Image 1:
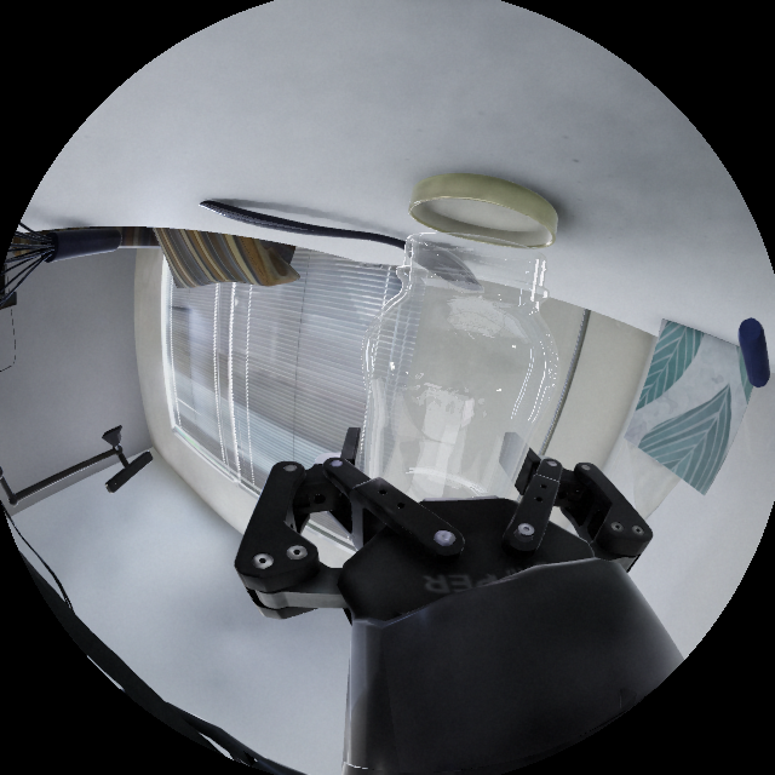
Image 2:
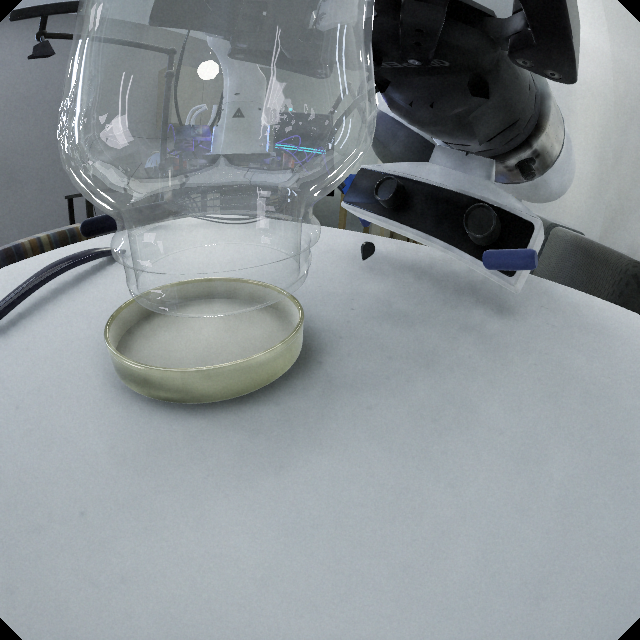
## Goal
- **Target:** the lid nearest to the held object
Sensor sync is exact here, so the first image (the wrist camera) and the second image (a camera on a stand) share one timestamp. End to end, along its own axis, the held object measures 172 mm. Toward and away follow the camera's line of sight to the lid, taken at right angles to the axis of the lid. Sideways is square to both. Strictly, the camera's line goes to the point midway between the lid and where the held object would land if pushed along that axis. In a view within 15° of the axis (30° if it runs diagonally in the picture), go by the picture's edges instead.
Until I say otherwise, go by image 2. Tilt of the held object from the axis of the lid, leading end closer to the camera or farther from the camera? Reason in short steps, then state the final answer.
If it were straight, the held object would be seen about 73° from end-on
It's seen about 67° from end-on
Its back end leans 73 - 67 = 6° closer to the camera, so its leading end points farther from the camera
=> farther
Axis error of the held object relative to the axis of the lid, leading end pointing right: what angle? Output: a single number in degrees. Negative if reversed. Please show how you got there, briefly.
Leading end at (217, 270)
50 mm back along its center line: (215, 110)
If it were straight, that would be at (219, 112)
The difference has a component of 5.0 px left
At about 3.45 px/mm, that's 5.0 / 3.45 = 1.4 mm
Its back end leans asin(1.4 / 50) = 2° that way, so its leading end points right
=> 2
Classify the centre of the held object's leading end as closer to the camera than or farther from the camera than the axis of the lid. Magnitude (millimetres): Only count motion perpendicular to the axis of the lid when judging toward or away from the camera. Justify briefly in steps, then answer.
Image 2: leading end at (217, 270), lid at (202, 310)
Image 1: leading end at (476, 246), lid at (481, 226)
Let g be the gap along the axis, d the offset away from image 2's camera, and s the offset to the right in image 2
s ≈ 6.0 mm
In image 2 it looks 12.1 mm out along the axis: 0.91 g + 0.41 d - 0.01 s = 12.1
In image 1 it looks -0.7 mm across the axis (right is positive): -0.85 d + 0.53 s = -0.7
Solving: g = 11.3 mm, d = 4.6 mm
=> 4.6 mm farther
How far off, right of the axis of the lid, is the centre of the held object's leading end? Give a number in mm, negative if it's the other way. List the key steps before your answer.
Leading end at (217, 270), lid at (202, 310)
Gap along the axis ≈ 11.3 mm
Pushed straight in, it lands at (219, 303)
Its miss has a component of 17.9 px right
Scale that way ≈ 2.98 px/mm
Offset = 17.9 / 2.98 = 6.0 mm
=> 6.0
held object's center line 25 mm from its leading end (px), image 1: (470, 304)
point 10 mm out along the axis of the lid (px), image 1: (478, 247)
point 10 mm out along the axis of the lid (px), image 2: (199, 280)
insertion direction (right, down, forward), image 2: [-0.07, 0.89, 0.45]
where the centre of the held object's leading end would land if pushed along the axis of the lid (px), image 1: (480, 221)
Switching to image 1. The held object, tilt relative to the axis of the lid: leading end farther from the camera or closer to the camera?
closer
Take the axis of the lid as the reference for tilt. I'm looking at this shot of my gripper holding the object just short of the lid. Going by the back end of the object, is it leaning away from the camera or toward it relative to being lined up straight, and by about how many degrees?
Away from the camera, 4°
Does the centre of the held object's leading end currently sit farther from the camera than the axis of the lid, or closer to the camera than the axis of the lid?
closer
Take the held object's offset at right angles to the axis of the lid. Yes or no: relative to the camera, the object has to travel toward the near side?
No
